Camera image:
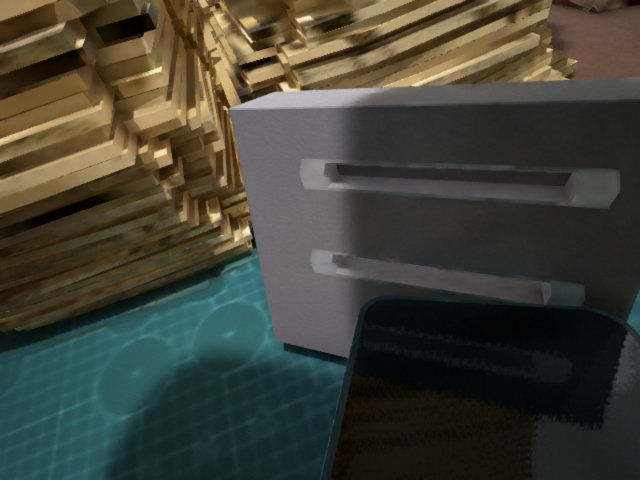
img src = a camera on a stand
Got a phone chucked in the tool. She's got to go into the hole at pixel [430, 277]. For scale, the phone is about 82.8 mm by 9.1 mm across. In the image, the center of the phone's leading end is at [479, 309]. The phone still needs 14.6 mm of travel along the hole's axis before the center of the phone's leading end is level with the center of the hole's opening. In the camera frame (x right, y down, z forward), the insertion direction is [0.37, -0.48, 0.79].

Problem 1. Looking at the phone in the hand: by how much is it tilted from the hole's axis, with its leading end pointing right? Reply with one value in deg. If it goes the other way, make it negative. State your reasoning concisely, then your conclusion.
Leading end at [479, 309]
50 mm back along its center line: [509, 438]
If it were straight, that would be at [472, 439]
The difference has a component of 36.3 px right
At about 4.77 px/mm, that's 36.3 / 4.77 = 7.6 mm
Its back end leans asin(7.6 / 50) = 9° that way, so its leading end points left
Answer: -9
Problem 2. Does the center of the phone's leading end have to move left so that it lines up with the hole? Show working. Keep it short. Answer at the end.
Leading end at [479, 309], hole at [430, 277]
Gap along the axis ≈ 14.6 mm
Pushed straight in, it lands at [481, 284]
Its miss has a component of 51.6 px right
Scale that way ≈ 2.75 px/mm
Offset = 51.6 / 2.75 = 18.8 mm
Answer: yes
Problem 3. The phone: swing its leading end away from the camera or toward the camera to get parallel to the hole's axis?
toward
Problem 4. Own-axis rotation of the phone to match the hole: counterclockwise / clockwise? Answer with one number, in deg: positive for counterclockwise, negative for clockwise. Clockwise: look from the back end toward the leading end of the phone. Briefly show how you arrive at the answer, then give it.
Across its leading end, its midline runs from [377, 302] to [595, 316]
Matched to the hole, that would run from [377, 301] to [595, 318]
So it's rolled about 1° counterclockwise
Answer: -1
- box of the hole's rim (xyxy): [330, 253, 554, 305]
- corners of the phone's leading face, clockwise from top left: [377, 292], [599, 305], [592, 327], [378, 312]
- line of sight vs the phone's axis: 37°
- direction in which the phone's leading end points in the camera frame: [0.23, -0.44, 0.87]
